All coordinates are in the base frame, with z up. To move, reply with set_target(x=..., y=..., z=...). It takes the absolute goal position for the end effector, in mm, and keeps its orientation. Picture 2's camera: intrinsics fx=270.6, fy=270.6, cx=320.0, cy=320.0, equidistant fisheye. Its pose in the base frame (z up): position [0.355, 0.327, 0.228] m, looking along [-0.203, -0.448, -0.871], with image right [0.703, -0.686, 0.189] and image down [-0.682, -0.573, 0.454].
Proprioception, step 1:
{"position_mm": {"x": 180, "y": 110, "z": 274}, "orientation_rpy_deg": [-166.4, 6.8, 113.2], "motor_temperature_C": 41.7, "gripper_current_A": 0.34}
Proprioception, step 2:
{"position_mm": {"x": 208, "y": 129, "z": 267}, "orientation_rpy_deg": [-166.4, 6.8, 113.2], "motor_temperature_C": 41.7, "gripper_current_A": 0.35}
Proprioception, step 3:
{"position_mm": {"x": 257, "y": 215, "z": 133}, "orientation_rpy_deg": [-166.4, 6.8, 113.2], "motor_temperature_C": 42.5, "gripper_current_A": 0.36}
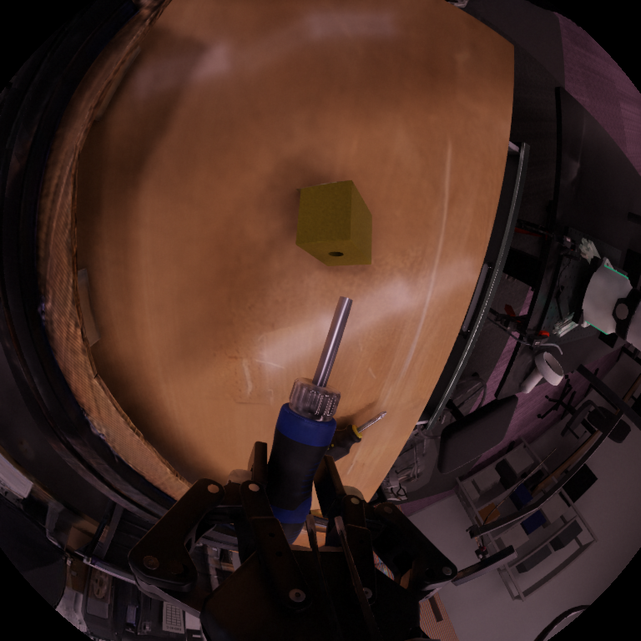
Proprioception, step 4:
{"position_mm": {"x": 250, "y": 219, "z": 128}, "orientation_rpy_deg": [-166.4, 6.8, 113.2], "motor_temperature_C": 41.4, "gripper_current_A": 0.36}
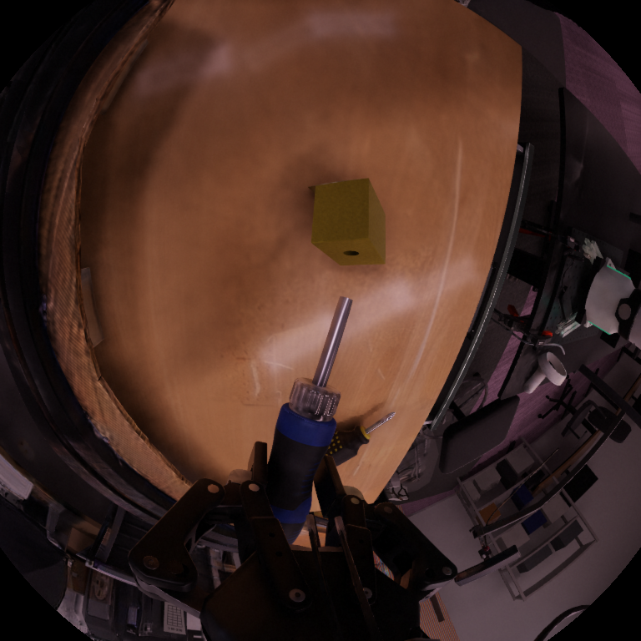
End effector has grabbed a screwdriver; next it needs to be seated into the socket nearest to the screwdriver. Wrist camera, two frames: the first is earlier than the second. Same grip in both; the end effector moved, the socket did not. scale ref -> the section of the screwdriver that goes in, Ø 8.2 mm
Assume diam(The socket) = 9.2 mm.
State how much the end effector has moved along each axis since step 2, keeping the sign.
{"x": 42, "y": 90, "z": -139}
